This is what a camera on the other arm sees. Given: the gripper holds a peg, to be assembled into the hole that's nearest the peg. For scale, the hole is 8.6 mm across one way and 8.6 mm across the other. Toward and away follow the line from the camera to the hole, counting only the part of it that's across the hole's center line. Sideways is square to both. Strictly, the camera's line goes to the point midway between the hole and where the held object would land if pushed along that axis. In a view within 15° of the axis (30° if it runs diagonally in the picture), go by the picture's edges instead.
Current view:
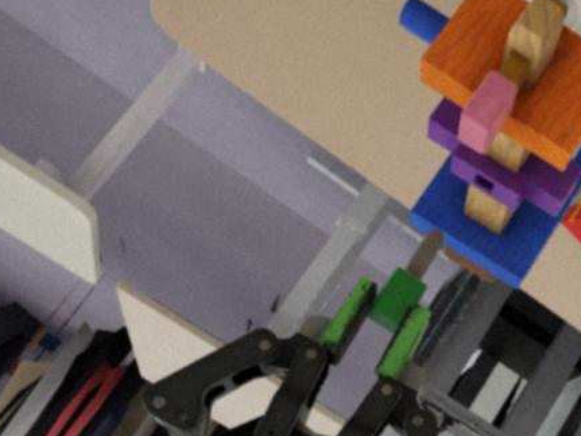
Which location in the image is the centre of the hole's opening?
[484, 183]

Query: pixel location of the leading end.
[438, 232]

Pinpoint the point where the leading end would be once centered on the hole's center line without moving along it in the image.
[448, 236]

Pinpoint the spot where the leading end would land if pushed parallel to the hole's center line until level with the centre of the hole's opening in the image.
[473, 180]

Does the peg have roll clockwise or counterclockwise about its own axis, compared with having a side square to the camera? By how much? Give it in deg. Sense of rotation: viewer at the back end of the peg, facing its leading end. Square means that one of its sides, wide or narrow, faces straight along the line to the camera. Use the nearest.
Can't tell exactly from this view: probably between 21 degrees clockwise and 15 degrees counterclockwise. I'd look again from closer, or from another side.

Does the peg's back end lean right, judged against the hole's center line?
yes

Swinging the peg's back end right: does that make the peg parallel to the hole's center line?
no

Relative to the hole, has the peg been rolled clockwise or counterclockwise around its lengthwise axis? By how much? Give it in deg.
Can't tell exactly from this view: somewhere between 27 degrees clockwise and 8 degrees counterclockwise. A closer look or another angle would help.

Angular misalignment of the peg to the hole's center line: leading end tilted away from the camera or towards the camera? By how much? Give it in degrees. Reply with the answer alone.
away, 4 degrees

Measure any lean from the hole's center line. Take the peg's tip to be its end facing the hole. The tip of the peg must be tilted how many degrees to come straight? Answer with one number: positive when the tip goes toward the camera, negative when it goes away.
+4°

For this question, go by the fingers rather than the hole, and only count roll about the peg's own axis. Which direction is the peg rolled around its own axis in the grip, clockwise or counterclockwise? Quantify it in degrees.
Can't tell exactly from this view: probably between 38 degrees clockwise and 2 degrees clockwise. A closer look or another angle would help.

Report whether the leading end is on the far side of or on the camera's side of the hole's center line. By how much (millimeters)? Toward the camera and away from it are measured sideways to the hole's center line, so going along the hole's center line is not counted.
far side, 3.9 mm

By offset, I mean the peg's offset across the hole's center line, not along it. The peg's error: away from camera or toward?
Away from the camera.
